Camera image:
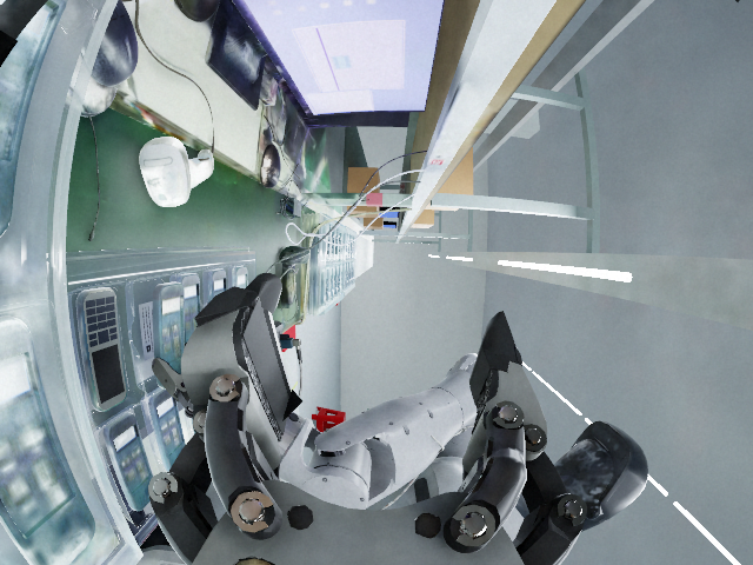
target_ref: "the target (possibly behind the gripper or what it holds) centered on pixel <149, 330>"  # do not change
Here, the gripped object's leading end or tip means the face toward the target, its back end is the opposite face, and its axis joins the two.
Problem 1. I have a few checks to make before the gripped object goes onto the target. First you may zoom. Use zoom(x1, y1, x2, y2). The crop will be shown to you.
zoom(60, 280, 220, 440)
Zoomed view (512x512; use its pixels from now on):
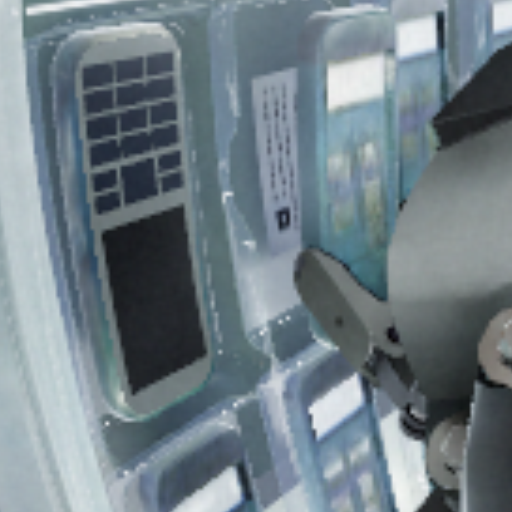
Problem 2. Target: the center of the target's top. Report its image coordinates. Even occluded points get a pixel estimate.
(286, 160)
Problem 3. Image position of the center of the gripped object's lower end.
(337, 174)
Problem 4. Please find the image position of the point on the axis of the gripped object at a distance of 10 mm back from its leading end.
(357, 179)
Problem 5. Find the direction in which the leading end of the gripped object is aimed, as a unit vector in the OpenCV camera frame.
[-0.99, -0.11, 0.04]
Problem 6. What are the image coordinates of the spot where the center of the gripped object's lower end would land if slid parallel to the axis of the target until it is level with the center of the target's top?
(278, 166)
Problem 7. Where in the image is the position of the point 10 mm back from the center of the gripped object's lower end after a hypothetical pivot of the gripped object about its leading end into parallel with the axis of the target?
(357, 177)
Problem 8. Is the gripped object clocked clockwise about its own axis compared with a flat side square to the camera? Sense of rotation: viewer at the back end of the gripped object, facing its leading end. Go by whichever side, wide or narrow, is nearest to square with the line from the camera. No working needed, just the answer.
No
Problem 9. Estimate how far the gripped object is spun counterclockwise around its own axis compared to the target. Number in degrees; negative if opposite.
-0.8
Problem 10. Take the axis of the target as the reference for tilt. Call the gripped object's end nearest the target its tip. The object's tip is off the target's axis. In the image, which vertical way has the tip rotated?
Up
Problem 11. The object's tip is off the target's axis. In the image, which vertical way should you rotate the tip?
Down
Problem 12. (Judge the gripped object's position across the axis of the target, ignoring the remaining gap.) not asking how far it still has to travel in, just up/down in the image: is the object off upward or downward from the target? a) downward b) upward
a
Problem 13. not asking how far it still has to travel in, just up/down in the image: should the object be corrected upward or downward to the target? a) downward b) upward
b
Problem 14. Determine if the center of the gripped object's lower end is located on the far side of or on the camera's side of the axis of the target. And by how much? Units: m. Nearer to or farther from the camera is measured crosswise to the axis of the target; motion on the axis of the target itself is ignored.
Hard to tell from this view: somewhere between 0.014 m to the camera's side and 0.003 m to the camera's side. A closer look or another angle would help.
